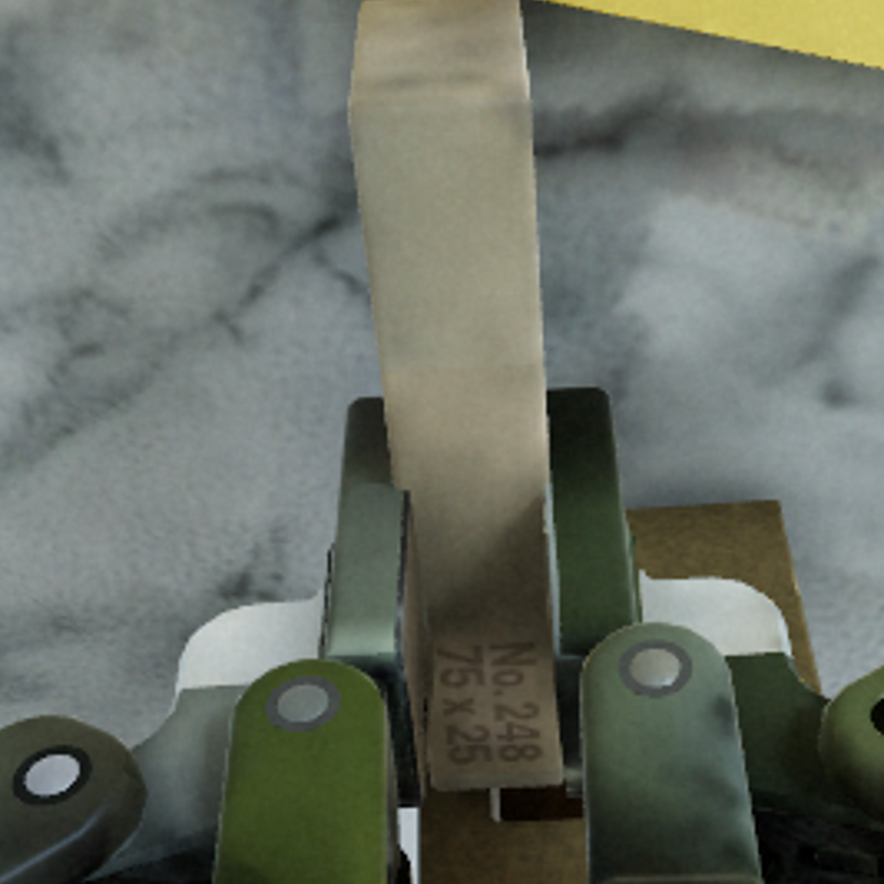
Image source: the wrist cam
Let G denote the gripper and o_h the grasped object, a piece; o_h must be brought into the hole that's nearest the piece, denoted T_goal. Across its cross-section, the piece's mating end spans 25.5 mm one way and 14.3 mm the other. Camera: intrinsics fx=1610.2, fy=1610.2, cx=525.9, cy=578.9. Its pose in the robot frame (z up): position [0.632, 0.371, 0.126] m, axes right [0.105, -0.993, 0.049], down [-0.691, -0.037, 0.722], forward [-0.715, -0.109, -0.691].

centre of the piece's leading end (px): (495, 710)
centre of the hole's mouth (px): (557, 723)
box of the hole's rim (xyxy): [485, 630, 638, 825]
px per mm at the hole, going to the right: 8.9
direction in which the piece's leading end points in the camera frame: [0.05, 0.78, 0.62]
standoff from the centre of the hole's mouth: 3 mm
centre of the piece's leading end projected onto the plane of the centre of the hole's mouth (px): (496, 724)
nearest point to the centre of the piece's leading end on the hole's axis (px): (557, 708)
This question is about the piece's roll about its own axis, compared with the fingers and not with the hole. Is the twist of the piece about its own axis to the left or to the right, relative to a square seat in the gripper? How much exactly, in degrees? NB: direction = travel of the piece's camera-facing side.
1° right
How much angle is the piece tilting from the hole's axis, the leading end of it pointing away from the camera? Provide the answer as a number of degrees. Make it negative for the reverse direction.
-8
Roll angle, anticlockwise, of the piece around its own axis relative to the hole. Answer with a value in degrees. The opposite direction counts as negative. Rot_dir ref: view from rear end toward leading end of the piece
0
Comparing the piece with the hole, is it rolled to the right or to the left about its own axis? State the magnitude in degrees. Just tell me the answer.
0°
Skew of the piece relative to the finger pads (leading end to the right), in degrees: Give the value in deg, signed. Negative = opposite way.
0
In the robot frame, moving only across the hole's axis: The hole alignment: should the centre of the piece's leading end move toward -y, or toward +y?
-y
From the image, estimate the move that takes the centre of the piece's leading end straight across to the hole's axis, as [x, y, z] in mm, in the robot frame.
[1.0, -6.8, 0.4]
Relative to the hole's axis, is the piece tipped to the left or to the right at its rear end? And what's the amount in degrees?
0°
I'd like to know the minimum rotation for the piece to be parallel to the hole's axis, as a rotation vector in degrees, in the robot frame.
[1, -8, 0]
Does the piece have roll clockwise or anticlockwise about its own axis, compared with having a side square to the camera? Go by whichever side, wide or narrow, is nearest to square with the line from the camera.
clockwise
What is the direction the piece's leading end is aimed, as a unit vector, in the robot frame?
[-0.98, -0.15, 0.14]
